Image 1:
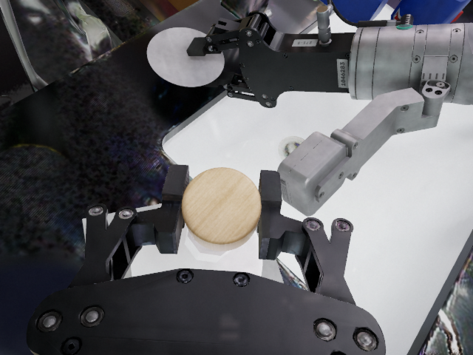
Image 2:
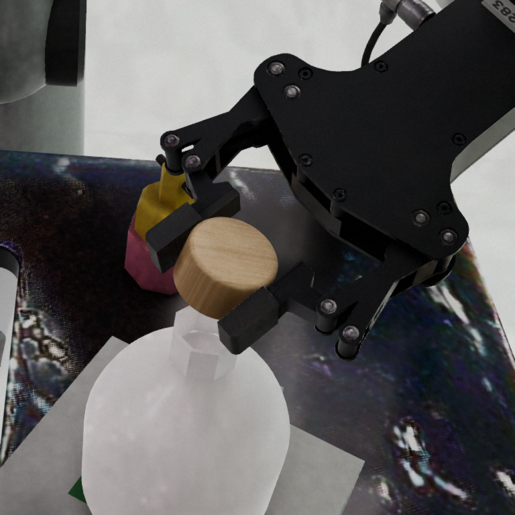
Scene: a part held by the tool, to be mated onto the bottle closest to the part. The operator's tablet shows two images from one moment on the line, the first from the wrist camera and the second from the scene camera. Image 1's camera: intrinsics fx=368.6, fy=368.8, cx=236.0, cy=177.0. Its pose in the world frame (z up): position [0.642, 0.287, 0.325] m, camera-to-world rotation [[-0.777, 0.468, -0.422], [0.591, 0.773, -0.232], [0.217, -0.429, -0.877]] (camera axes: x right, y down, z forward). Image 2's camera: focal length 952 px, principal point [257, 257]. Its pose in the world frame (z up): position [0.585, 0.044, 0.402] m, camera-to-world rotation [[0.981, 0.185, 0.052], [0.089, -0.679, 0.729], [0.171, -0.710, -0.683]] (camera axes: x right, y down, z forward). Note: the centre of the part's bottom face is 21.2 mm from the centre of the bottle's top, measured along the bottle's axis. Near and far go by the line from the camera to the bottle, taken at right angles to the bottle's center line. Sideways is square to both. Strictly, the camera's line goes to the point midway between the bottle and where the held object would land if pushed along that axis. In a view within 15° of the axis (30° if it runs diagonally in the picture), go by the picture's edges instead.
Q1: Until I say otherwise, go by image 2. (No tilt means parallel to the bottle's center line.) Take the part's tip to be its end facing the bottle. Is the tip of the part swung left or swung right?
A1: It's swung left.
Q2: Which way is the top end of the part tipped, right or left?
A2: It's tipped right.
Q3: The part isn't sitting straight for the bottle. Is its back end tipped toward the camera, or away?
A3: Toward
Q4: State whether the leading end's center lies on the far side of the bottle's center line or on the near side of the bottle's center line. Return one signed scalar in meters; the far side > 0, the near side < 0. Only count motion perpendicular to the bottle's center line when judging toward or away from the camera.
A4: 0.0002
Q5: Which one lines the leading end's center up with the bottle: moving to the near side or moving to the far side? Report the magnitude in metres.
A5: 0.0002 m to the near side
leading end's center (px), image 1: [222, 215]
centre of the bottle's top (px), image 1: [213, 230]
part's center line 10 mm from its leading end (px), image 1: [221, 208]
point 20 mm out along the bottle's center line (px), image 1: [221, 215]
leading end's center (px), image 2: [217, 283]
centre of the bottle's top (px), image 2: [207, 327]
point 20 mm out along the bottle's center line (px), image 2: [216, 286]
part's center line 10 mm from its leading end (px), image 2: [227, 264]
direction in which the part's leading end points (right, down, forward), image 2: [-0.36, 0.63, 0.69]
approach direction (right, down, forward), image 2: [-0.17, 0.71, 0.68]
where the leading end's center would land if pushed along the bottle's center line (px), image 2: [208, 327]
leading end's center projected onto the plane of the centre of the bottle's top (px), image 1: [213, 230]
